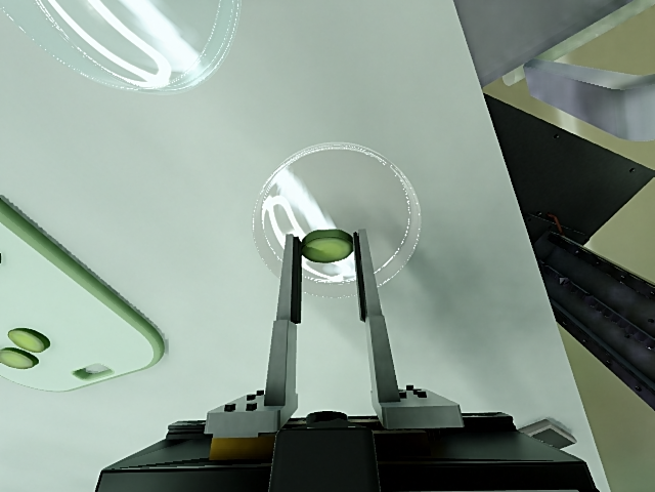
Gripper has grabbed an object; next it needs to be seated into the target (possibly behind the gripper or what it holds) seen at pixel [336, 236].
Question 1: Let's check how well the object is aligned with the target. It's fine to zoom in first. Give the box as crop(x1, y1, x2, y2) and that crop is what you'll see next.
crop(160, 100, 480, 420)
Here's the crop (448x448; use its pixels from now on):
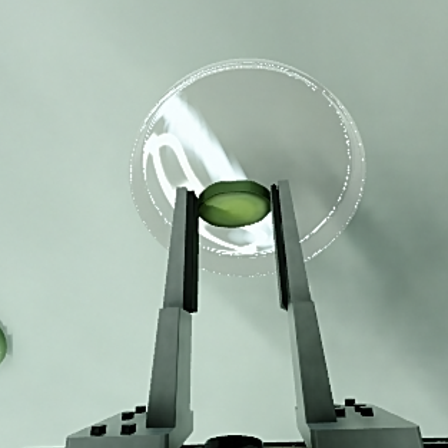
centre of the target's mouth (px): (246, 190)
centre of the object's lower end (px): (234, 200)
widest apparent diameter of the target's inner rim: 229 px
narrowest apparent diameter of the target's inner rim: 205 px
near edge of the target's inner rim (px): (244, 68)
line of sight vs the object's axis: 58°
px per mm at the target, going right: 2.2
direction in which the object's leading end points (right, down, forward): [-0.03, -0.85, 0.52]
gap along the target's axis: 7.6 mm
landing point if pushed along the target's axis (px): (234, 192)
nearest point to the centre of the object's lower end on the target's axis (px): (247, 198)
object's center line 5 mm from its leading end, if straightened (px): (234, 206)
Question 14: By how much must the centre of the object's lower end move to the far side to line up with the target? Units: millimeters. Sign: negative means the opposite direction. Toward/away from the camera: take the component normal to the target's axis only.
-0.7
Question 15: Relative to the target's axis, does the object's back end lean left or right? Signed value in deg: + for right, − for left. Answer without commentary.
1
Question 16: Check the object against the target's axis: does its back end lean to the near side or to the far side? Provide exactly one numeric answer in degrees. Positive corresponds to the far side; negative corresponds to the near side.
28
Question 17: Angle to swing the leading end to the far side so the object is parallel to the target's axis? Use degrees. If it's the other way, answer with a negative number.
28
